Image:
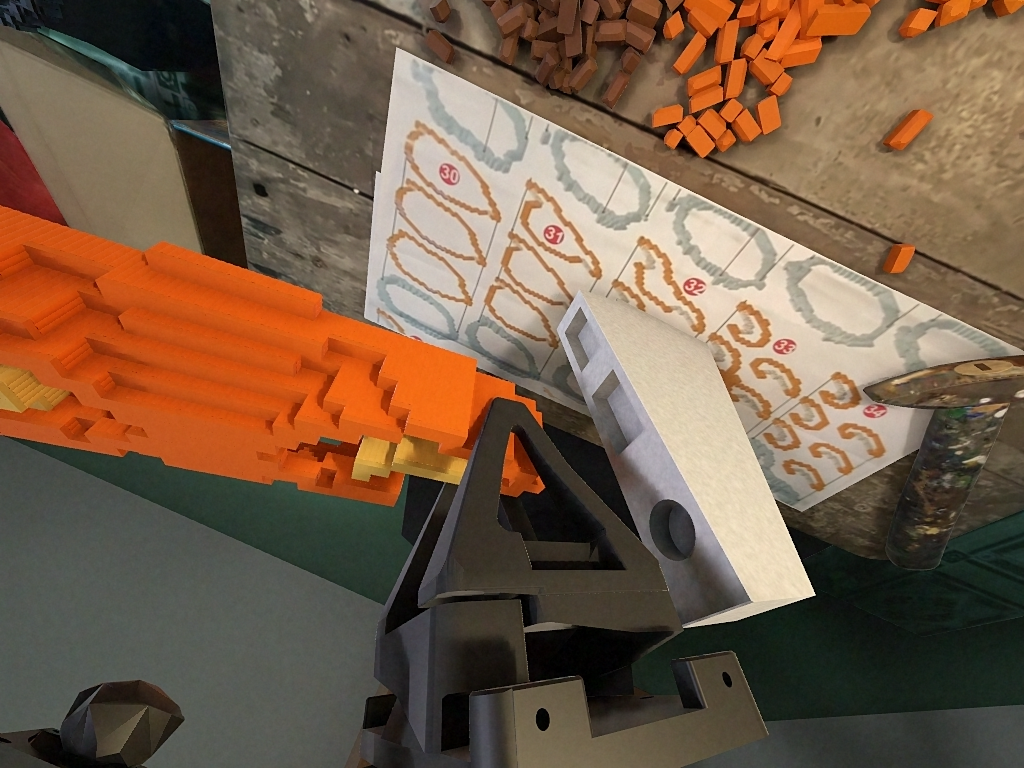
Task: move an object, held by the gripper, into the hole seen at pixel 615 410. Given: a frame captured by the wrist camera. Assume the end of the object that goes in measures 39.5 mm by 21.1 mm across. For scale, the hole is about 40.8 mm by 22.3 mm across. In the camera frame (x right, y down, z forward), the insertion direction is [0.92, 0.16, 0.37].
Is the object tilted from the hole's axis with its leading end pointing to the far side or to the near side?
Near side
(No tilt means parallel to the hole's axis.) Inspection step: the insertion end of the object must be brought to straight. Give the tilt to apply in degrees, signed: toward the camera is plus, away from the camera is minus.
-4°
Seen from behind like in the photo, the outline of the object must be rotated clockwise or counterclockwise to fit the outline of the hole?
counterclockwise
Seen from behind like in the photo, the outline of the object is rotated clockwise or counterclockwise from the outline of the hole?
clockwise
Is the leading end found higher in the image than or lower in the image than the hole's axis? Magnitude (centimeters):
2.38 cm lower
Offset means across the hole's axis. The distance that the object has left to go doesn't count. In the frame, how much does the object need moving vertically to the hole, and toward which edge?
23.8 mm, toward the top edge
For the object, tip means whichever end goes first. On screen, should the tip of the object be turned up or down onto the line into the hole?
up
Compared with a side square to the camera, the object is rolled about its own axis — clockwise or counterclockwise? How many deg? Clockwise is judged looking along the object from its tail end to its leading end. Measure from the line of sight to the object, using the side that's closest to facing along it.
36° counterclockwise
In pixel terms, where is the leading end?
(540, 450)
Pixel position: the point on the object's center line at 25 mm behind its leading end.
(490, 437)
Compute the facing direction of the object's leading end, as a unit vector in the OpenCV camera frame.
[0.92, 0.29, 0.28]
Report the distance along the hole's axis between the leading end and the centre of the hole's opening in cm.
4.04 cm
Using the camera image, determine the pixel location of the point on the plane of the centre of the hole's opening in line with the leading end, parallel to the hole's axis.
(611, 457)
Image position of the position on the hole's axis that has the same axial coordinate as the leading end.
(546, 399)
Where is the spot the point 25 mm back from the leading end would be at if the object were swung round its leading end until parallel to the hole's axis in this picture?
(490, 445)
